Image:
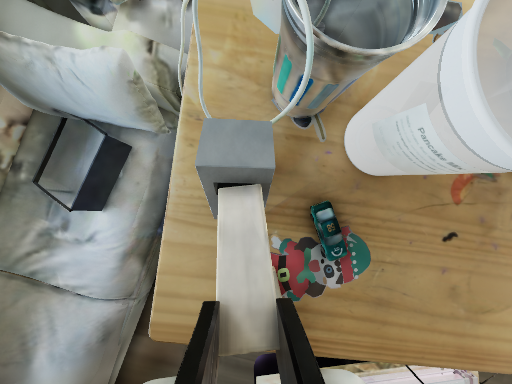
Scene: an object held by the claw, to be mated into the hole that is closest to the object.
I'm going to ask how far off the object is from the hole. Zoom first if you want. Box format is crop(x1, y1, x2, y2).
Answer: crop(70, 94, 360, 384)
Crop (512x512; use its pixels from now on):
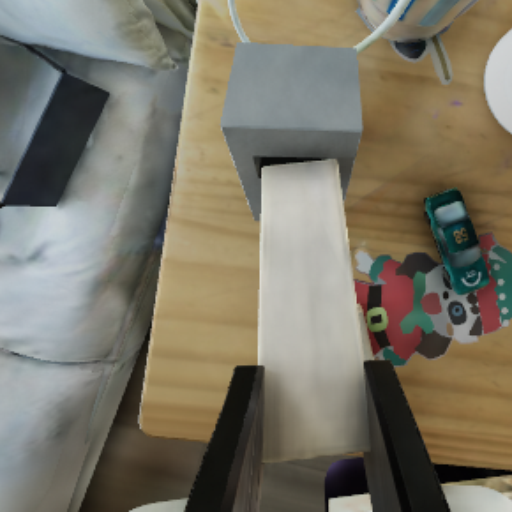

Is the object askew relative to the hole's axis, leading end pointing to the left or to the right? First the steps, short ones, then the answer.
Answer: Leading end at [301, 173]
50 mm back along its center line: [311, 327]
If it were straight, that would be at [295, 329]
The difference has a component of 14.7 px to the right
At about 3.66 px/mm, that's 14.7 / 3.66 = 4.0 mm
Its rear end leans asin(4.0 / 50) = 5° that way, so its leading end points to the left
=> left

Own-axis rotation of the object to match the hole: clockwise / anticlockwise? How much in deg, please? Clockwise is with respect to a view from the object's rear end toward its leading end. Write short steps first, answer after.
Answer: Across its leading end, its midline runs from [266, 177] to [337, 169]
Matched to the hole, that would run from [265, 175] to [337, 171]
So it's rolled about 6° anticlockwise
=> clockwise, 6 degrees

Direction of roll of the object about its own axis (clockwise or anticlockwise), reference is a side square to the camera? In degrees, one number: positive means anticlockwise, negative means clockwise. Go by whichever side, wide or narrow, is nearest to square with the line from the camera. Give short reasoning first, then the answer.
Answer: Across its leading end, its midline runs from [266, 177] to [337, 169]
Square to the camera, that would run from [265, 175] to [337, 171]
So it's rolled about 5° anticlockwise
=> 5

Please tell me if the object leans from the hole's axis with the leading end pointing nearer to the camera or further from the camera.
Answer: further

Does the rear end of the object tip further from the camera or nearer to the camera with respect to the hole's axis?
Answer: nearer

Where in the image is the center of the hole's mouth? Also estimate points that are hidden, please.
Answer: [291, 168]

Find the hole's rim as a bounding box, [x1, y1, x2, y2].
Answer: [252, 156, 329, 179]

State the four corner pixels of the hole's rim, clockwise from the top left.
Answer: [252, 156], [329, 158], [326, 179], [258, 178]

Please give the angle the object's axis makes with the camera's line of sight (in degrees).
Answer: 56 degrees

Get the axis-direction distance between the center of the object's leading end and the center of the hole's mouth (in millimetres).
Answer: 3.6 mm

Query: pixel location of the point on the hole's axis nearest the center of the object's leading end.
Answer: [291, 177]

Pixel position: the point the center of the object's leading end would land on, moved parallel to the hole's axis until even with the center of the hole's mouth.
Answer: [302, 164]
